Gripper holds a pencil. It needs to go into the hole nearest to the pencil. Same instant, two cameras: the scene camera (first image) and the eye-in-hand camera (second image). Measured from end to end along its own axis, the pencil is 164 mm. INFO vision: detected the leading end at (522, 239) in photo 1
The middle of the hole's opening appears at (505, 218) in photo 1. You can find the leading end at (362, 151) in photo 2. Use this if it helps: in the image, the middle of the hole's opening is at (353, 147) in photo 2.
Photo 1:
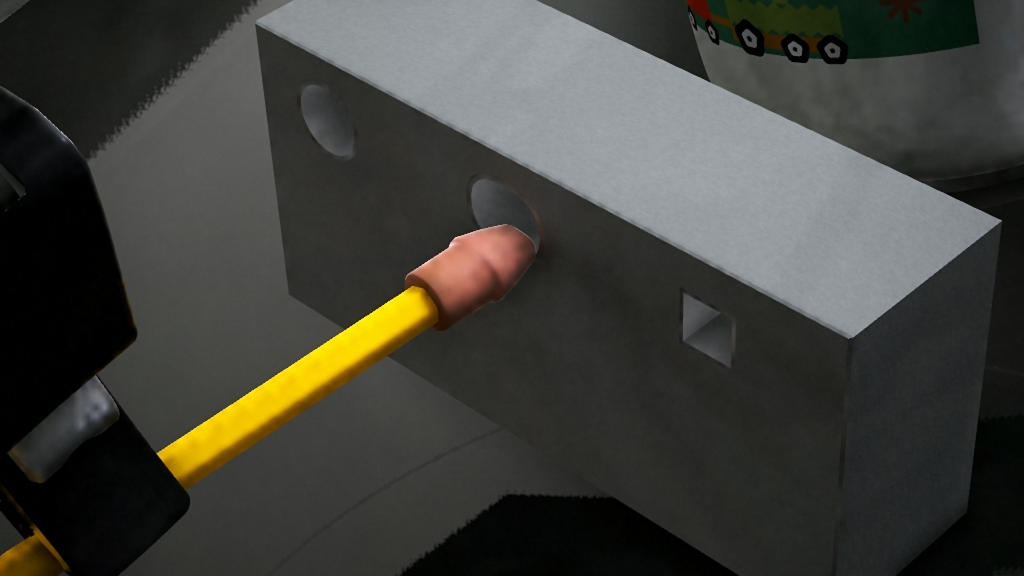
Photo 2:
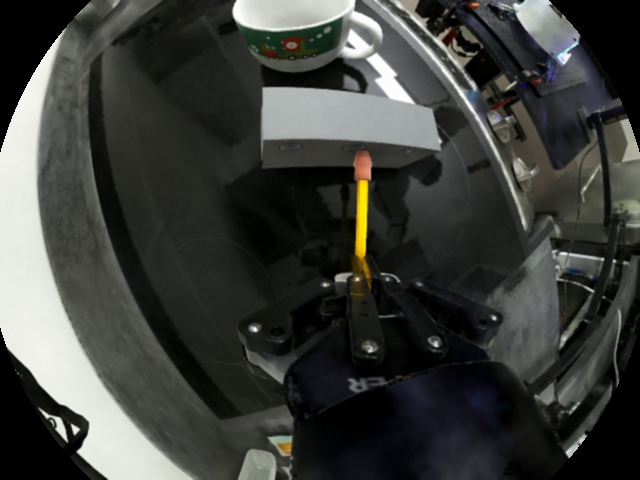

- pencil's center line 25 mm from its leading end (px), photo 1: (413, 311)
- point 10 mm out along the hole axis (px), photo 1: (465, 244)
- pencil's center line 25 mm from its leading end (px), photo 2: (362, 184)
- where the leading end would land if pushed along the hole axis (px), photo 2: (362, 148)
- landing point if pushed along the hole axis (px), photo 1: (532, 232)

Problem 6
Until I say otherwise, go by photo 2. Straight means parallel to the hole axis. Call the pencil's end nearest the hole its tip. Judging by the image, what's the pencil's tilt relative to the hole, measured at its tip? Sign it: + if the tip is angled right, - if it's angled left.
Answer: 7°

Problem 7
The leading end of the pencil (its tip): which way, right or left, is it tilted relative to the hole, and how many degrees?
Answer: Right, 7°

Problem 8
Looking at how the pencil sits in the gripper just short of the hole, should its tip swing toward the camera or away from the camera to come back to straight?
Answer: Its tip should swing 3° away from the camera.

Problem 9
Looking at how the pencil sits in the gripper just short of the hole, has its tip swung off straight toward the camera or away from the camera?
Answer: Its tip has swung 3° toward the camera.

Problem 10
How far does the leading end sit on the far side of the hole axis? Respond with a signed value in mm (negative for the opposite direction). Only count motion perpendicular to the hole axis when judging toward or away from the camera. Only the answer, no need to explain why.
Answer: 2.8

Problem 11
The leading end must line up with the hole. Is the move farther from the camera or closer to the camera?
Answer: closer

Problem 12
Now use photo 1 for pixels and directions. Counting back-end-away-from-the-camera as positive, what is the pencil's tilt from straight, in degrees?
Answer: 7 degrees

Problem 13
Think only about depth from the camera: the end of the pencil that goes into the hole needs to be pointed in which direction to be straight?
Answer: Away from the camera

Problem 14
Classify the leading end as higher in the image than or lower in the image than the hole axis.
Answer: lower
